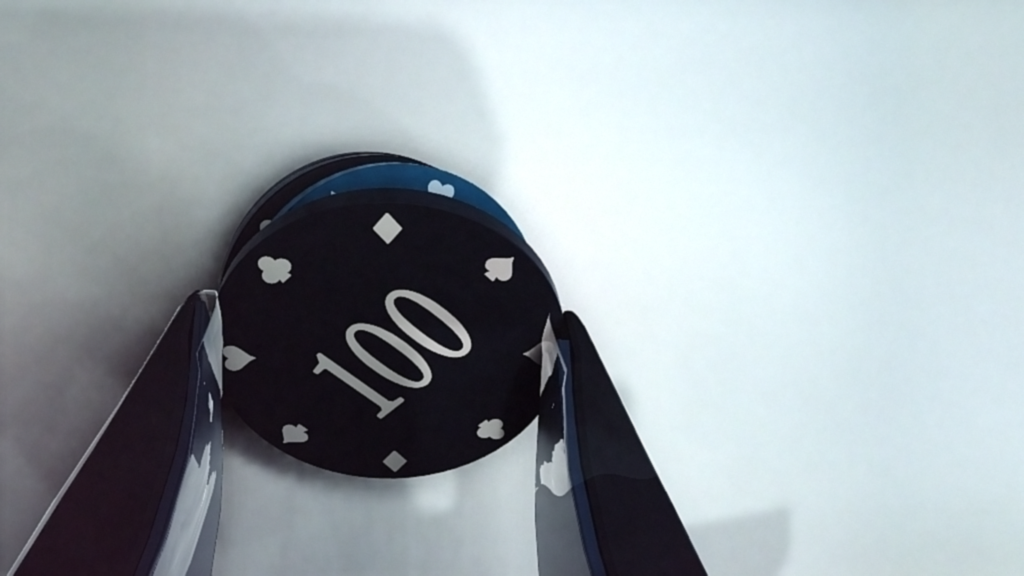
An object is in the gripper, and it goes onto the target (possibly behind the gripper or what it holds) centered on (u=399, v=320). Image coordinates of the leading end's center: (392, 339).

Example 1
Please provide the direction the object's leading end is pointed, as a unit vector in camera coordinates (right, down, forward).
[-0.09, -0.57, 0.82]
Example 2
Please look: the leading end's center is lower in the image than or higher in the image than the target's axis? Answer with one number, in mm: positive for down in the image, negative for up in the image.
-0.4
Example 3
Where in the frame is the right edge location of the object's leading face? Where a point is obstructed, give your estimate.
(559, 350)
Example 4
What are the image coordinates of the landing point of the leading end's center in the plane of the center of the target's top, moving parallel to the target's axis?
(371, 320)
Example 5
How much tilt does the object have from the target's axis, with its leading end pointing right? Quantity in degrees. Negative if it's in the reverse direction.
16
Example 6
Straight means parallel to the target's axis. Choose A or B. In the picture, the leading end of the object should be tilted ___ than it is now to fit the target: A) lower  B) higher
A
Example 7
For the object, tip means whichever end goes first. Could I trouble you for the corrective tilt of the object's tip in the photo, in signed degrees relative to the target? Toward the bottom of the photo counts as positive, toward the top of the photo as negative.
+23°
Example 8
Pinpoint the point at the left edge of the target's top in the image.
(235, 336)
